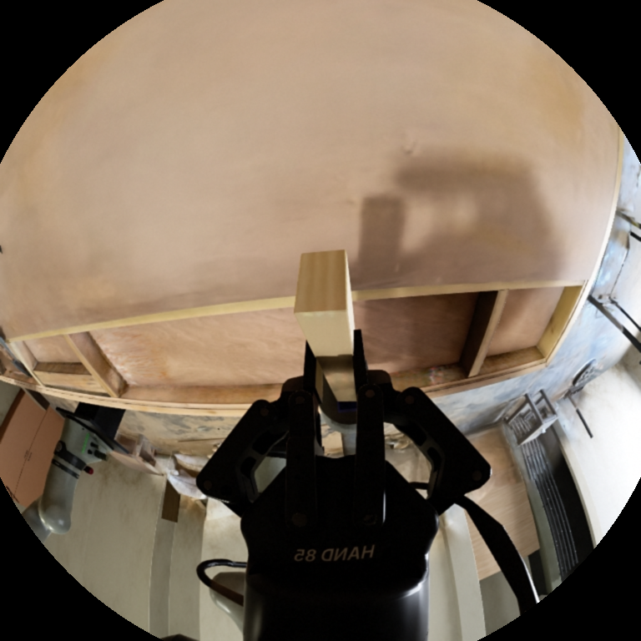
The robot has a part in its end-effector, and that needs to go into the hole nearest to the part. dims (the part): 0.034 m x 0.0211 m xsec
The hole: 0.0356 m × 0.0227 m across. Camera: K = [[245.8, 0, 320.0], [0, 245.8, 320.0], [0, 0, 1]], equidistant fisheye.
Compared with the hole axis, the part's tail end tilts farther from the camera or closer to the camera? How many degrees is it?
closer, 8°
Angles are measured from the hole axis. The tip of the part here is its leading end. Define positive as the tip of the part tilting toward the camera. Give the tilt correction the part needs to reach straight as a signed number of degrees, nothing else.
8
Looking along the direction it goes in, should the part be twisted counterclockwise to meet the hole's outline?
Yes.
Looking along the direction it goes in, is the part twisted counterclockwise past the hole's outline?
No.
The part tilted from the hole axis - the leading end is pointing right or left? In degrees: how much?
right, 4°
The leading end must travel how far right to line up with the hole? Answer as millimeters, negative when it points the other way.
1.5
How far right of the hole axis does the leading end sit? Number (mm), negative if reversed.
-1.5
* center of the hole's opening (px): (349, 392)
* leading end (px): (348, 385)
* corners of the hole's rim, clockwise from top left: (337, 378), (358, 377), (361, 407), (339, 409)
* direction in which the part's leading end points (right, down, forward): [0.17, 0.51, 0.85]
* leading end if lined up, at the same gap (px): (349, 387)
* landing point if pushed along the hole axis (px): (347, 390)
